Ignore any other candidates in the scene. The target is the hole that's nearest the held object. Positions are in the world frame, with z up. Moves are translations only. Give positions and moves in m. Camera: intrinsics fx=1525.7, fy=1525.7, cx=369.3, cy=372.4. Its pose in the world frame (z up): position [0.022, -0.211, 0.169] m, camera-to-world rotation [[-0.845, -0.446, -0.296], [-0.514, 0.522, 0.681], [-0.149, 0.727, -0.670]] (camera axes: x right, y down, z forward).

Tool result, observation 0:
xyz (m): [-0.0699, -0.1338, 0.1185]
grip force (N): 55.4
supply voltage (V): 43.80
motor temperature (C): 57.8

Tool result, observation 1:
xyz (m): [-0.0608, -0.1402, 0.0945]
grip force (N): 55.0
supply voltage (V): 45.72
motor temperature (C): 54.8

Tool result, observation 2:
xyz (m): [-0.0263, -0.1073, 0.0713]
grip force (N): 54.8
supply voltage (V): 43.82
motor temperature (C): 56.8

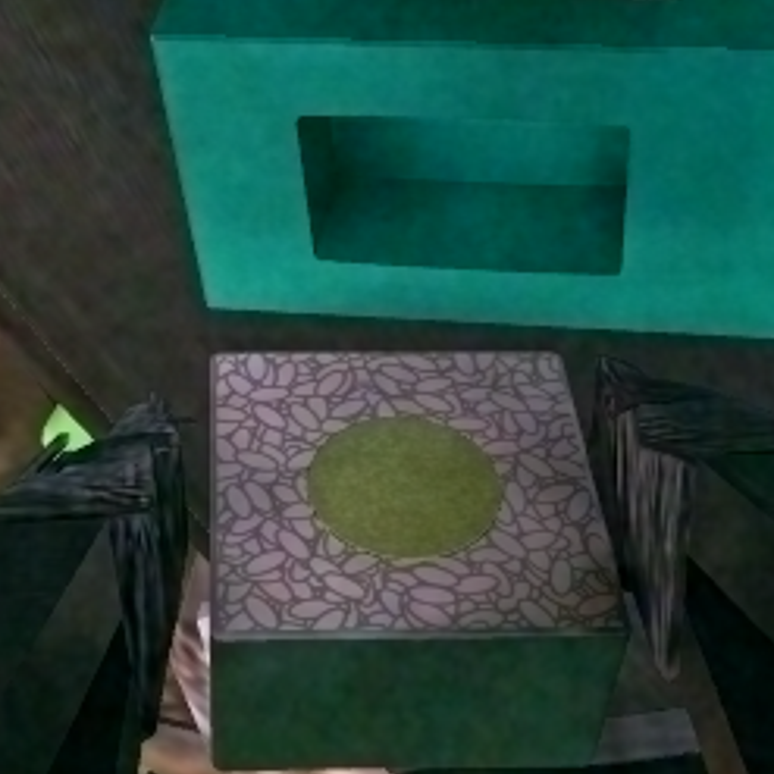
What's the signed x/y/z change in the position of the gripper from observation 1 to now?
[0.0345, 0.0329, -0.0232]
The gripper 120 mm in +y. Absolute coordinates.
[-0.0263, 0.0127, 0.0713]
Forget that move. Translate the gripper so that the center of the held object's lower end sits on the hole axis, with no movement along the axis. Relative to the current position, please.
[-0.0030, -0.0048, 0.0000]
